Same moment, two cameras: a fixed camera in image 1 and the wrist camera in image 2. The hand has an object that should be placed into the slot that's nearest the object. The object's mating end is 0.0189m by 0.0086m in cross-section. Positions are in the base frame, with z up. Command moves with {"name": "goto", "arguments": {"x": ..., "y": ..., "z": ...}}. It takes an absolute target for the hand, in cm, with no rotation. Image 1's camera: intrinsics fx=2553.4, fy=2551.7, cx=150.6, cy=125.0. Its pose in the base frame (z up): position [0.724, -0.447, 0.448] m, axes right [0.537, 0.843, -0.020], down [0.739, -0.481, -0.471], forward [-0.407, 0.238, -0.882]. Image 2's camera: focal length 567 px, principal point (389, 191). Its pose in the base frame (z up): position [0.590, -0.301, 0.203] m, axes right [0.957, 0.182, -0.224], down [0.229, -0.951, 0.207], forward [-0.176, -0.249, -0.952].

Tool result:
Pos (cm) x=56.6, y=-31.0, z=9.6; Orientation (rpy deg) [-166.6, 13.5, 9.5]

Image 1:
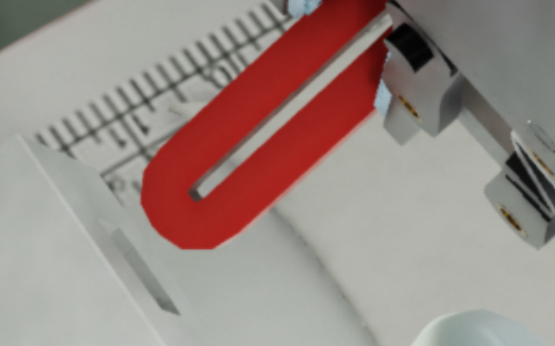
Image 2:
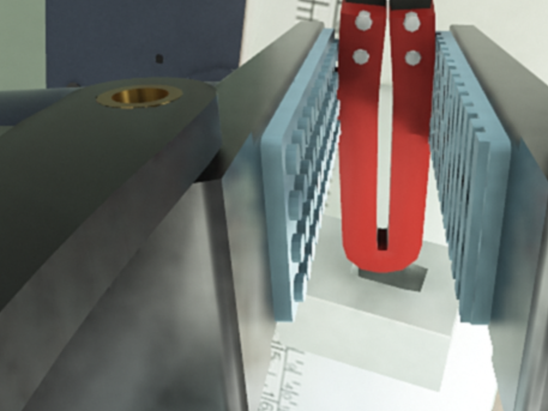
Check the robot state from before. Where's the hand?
x=56.6, y=-31.0, z=9.6

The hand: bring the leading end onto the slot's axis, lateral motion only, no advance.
{"name": "goto", "arguments": {"x": 56.7, "y": -30.8, "z": 9.2}}
